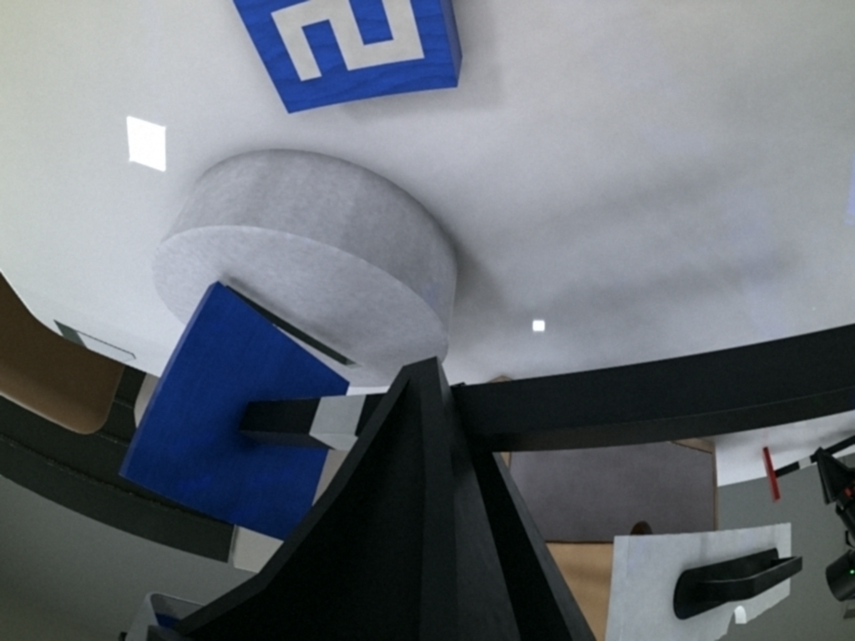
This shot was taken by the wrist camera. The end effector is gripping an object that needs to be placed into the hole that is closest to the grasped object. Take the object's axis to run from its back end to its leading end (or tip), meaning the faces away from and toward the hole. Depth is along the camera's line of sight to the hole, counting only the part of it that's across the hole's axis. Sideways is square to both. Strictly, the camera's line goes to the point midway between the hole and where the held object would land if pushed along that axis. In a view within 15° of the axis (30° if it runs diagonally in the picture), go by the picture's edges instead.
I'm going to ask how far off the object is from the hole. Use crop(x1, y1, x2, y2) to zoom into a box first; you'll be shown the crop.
crop(10, 170, 480, 640)
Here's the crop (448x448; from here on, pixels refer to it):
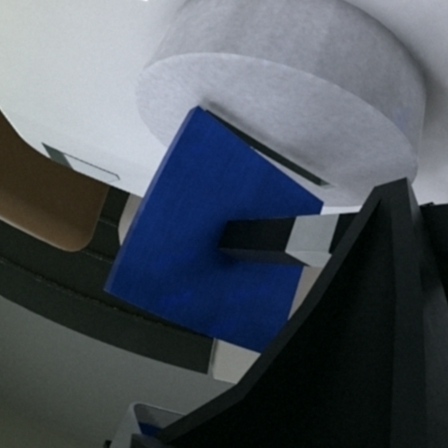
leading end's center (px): (261, 160)
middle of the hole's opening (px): (268, 152)
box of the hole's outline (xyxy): [197, 109, 330, 186]
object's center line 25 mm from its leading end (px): (240, 211)
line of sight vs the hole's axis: 67 degrees
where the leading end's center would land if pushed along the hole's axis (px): (268, 139)
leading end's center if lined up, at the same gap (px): (263, 172)
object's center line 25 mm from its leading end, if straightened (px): (246, 214)
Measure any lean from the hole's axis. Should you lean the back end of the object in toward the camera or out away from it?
away
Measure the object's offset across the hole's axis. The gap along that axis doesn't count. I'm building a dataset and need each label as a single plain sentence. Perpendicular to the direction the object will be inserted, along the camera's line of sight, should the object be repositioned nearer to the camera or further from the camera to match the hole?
It should be repositioned further from the camera.
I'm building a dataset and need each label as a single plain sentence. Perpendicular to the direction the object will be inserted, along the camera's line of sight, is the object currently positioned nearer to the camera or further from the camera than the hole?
It is positioned nearer to the camera.
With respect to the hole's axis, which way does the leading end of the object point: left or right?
right
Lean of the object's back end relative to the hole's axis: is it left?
yes
